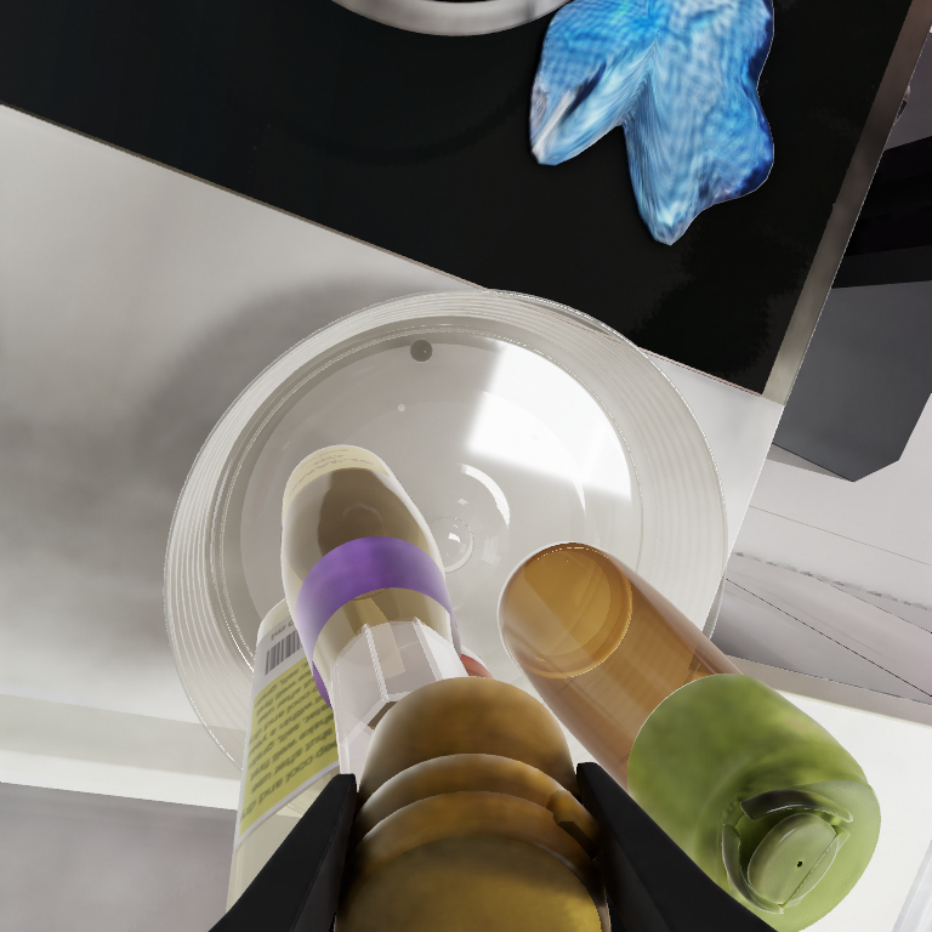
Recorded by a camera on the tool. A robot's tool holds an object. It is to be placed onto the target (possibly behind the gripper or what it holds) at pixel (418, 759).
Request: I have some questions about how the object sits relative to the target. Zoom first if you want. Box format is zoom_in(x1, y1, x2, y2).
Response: zoom_in(230, 472, 690, 932)
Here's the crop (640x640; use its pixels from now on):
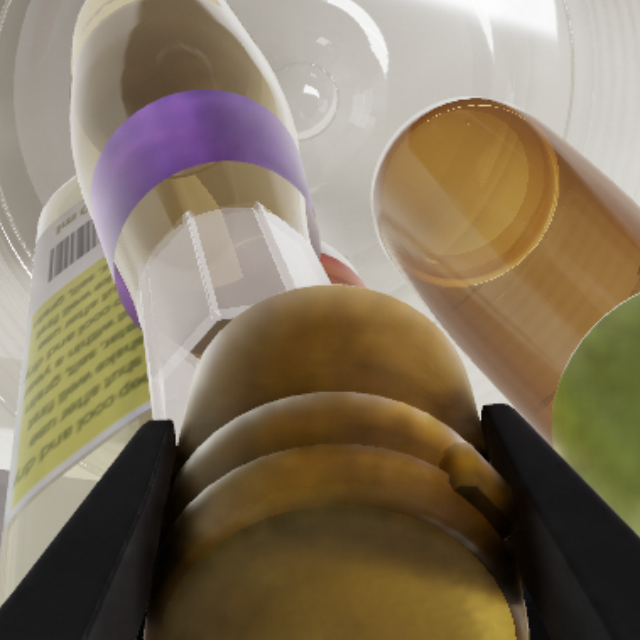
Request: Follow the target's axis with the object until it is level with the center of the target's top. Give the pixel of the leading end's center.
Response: (315, 374)
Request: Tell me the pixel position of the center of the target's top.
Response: (261, 400)
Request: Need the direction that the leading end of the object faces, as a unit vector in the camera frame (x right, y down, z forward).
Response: [-0.02, -0.22, 0.98]
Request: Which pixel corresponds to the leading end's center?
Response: (330, 409)
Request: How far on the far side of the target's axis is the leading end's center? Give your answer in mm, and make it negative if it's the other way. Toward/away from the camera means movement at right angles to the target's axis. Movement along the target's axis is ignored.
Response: 0
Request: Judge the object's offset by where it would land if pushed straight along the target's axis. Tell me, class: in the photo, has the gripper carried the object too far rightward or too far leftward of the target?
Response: It has carried it too far rightward.
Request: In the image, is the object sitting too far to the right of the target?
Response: Yes
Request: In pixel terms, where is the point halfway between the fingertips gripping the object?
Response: (329, 457)
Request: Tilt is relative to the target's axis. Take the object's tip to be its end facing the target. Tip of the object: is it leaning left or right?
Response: Right.
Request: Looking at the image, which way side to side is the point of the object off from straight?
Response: Right
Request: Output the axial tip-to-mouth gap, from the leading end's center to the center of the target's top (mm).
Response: 7 mm
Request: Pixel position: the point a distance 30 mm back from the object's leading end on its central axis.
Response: (336, 629)
